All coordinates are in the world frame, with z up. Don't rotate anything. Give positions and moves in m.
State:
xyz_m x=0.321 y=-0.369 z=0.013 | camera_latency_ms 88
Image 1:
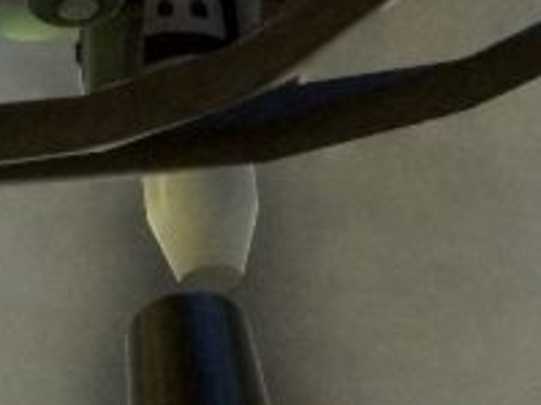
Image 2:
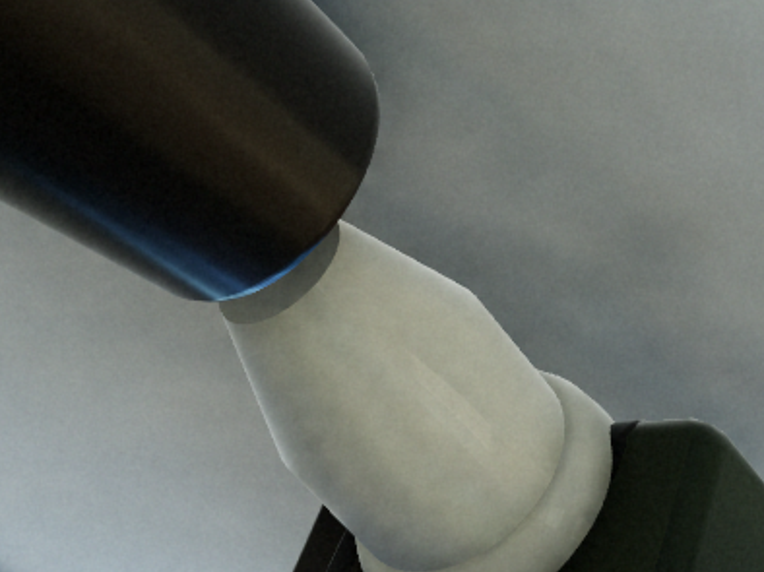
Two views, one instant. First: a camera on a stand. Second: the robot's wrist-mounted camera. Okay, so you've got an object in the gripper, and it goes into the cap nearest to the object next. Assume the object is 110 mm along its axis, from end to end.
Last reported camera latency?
88 ms
